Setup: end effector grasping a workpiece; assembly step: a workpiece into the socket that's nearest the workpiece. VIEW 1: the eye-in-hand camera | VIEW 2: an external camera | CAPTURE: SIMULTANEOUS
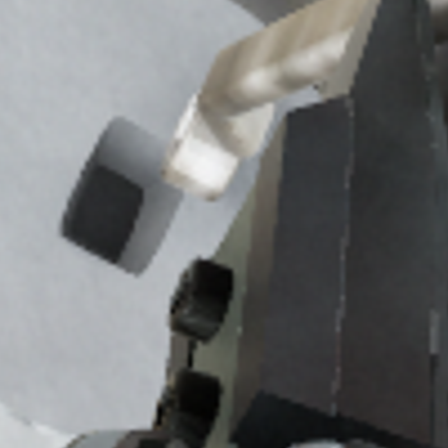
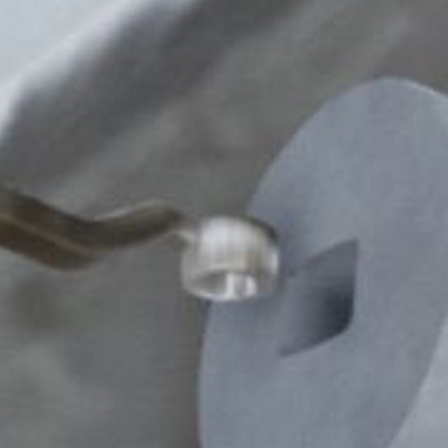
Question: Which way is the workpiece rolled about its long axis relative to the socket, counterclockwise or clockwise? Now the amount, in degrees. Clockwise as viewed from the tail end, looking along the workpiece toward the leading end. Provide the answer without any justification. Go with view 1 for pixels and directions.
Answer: Counterclockwise, 2°
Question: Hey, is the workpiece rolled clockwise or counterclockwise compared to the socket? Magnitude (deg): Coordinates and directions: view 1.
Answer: Counterclockwise, 2°
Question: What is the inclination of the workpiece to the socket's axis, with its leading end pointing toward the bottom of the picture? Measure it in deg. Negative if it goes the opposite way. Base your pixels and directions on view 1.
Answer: -5
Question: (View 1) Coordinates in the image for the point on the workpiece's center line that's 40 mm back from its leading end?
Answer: (318, 98)
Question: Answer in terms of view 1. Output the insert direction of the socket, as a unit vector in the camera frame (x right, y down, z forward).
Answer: [-0.39, 0.37, 0.84]
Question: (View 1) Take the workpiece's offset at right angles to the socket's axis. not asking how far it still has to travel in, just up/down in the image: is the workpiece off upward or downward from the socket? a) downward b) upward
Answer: b
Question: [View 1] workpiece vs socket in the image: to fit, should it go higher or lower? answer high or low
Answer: low
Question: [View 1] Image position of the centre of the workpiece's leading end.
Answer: (195, 152)
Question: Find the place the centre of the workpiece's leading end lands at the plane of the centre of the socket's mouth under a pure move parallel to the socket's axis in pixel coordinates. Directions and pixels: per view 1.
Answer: (188, 157)
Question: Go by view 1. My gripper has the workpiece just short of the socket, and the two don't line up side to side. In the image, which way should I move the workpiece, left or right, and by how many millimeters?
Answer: Left, 6.9 mm
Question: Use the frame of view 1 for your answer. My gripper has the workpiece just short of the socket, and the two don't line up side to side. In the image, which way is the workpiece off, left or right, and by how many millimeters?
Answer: Right, 6.9 mm
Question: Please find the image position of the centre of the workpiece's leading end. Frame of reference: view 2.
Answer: (269, 272)
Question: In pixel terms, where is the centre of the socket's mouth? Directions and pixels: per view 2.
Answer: (317, 298)
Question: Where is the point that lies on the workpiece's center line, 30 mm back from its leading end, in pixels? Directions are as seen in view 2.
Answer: (50, 180)
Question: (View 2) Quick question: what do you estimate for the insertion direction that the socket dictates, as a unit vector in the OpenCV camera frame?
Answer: [0.86, 0.37, 0.35]
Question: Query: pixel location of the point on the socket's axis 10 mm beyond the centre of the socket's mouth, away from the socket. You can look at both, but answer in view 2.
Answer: (241, 271)
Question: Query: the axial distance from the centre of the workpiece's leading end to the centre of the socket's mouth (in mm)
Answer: 2.5 mm
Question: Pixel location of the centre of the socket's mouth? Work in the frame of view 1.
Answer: (127, 195)
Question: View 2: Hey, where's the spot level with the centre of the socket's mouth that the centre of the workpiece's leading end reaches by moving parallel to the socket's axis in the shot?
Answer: (287, 279)
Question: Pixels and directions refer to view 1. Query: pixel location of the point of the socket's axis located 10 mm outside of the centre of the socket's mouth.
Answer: (155, 177)
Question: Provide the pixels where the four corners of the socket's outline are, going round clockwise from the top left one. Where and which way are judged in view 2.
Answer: (287, 269), (360, 232), (350, 331), (276, 363)
